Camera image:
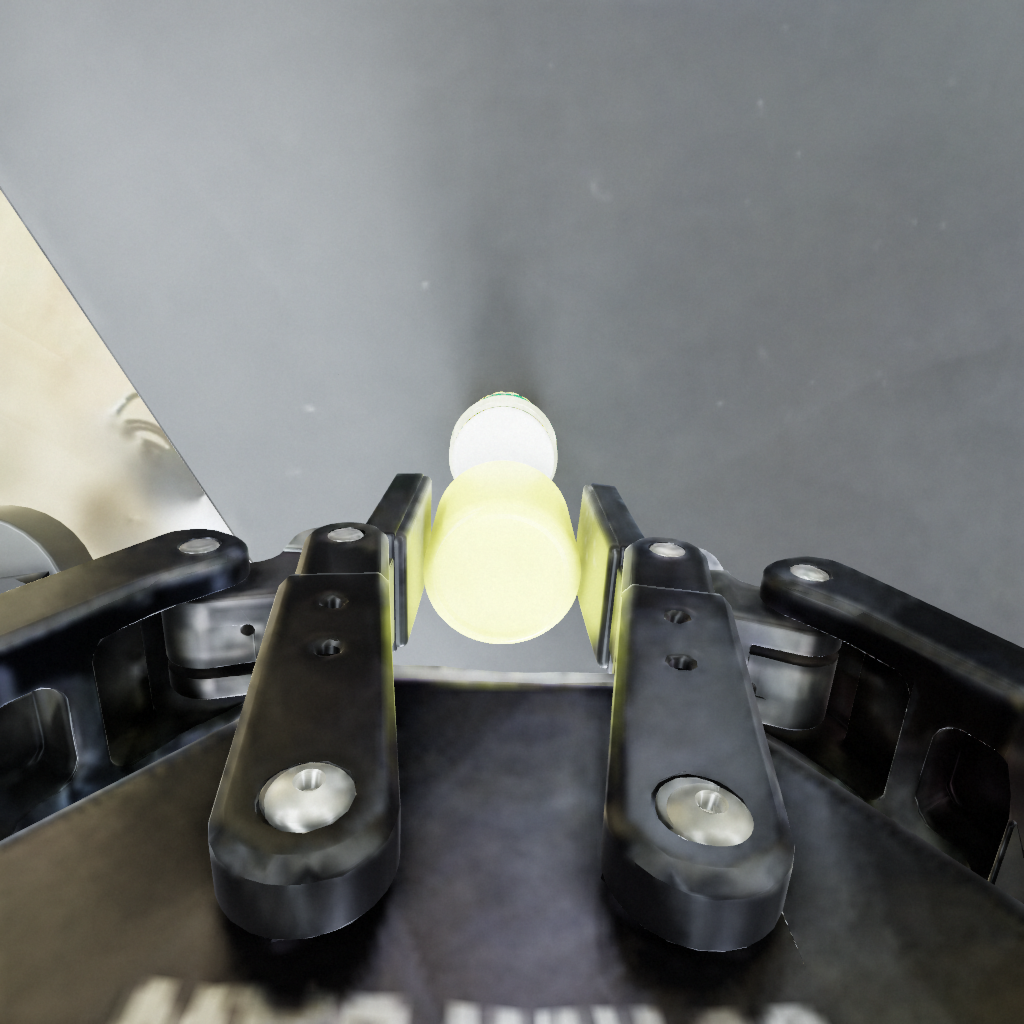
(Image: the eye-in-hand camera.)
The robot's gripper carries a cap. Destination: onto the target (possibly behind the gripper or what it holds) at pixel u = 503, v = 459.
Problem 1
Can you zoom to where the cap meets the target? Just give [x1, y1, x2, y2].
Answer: [300, 340, 640, 680]
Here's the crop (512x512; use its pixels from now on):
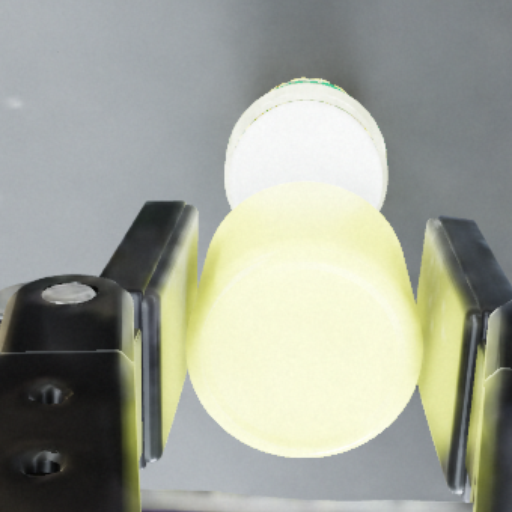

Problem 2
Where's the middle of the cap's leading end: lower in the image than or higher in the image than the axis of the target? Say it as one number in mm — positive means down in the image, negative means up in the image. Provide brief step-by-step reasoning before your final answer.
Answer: Leading end at (305, 278), target at (306, 179)
Gap along the axis ≈ 9.8 mm
Pushed straight on, it lands at (305, 266)
Its miss has a component of 86.4 px down in the image
Scale that way ≈ 6.12 px/mm
Offset = 86.4 / 6.12 = 14.1 mm
Answer: 14.1

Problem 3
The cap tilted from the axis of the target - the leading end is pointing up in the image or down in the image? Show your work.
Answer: Leading end at (305, 278)
20 mm back along its center line: (304, 328)
If it were straight, that would be at (304, 308)
The difference has a component of 21.1 px down in the image
At about 7.21 px/mm, that's 21.1 / 7.21 = 2.9 mm
Its tail end leans asin(2.9 / 20) = 8° that way, so its leading end points up in the image
Answer: up

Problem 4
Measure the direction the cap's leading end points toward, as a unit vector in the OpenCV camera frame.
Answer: [-0.01, -0.33, 0.95]
